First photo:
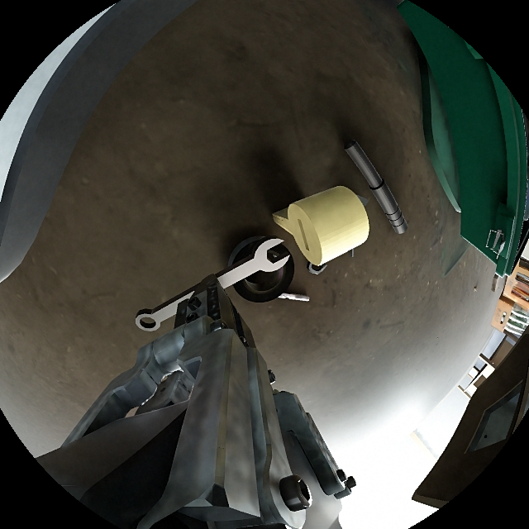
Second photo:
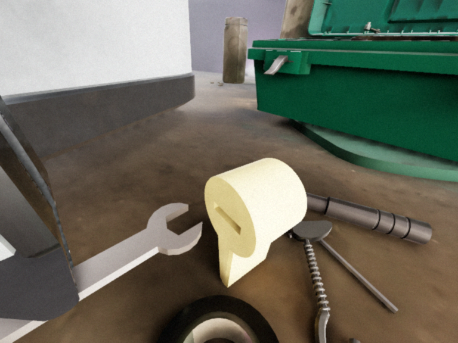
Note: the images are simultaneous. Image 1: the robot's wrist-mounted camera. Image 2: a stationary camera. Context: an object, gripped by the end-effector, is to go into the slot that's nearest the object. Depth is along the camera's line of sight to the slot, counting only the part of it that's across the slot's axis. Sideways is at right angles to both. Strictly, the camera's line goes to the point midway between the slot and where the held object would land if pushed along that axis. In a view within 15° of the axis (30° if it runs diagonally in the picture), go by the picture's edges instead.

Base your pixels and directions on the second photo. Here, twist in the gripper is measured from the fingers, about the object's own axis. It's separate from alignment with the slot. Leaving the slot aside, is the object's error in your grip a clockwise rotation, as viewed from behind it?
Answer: Yes

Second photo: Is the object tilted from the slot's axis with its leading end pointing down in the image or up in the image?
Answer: Up

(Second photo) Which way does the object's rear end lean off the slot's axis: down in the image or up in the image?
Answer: Down

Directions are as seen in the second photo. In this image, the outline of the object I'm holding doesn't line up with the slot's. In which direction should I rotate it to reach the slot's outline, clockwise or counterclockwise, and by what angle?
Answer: Counterclockwise, 11°.

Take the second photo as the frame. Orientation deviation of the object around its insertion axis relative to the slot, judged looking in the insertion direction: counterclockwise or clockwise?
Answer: clockwise

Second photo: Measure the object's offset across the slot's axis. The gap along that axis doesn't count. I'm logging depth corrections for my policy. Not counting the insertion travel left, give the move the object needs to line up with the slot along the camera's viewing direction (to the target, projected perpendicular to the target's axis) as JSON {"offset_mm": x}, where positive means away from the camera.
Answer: {"offset_mm": 5}
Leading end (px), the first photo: (285, 246)
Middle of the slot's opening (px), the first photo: (303, 235)
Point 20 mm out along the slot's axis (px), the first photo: (275, 247)
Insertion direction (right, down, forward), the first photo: [0.90, -0.42, 0.11]
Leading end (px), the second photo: (195, 215)
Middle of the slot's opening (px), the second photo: (226, 217)
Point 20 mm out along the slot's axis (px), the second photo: (190, 235)
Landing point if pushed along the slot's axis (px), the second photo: (224, 202)
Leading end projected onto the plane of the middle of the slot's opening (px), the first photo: (308, 235)

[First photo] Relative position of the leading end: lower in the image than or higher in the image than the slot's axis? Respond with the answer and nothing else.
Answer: Lower

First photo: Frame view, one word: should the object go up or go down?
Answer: up
